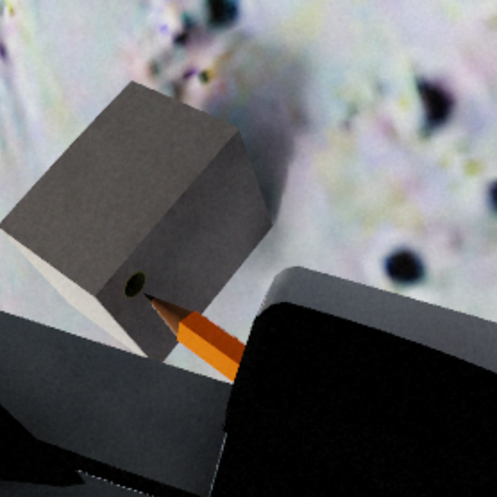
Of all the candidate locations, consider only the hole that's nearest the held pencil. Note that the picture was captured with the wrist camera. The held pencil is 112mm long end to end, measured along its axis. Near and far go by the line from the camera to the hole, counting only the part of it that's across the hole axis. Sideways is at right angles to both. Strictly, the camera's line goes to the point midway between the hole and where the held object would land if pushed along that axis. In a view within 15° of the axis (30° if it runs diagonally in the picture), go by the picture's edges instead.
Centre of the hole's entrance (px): (135, 284)
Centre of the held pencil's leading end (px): (143, 293)
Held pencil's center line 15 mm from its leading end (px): (185, 324)
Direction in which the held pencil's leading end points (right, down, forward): [-0.60, -0.40, 0.69]
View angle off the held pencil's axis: 43°
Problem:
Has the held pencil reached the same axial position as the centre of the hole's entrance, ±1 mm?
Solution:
Yes
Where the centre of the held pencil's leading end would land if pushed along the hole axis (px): (143, 293)
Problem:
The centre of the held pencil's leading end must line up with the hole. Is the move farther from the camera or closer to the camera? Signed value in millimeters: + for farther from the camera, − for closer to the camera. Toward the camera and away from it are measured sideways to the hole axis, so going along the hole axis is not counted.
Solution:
-4.6
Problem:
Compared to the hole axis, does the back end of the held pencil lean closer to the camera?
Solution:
Yes
